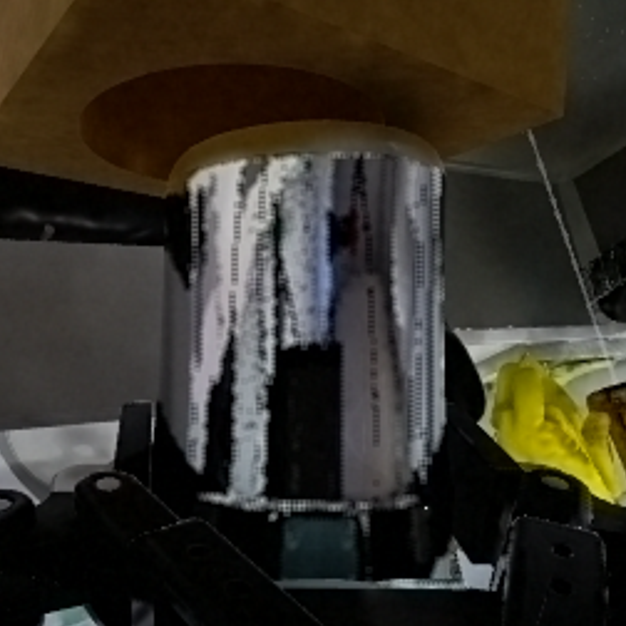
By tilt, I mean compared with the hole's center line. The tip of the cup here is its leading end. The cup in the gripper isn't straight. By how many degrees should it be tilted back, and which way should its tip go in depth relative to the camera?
4°, tip away from the camera
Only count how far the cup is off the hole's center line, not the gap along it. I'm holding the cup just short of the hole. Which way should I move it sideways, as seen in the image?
Left.
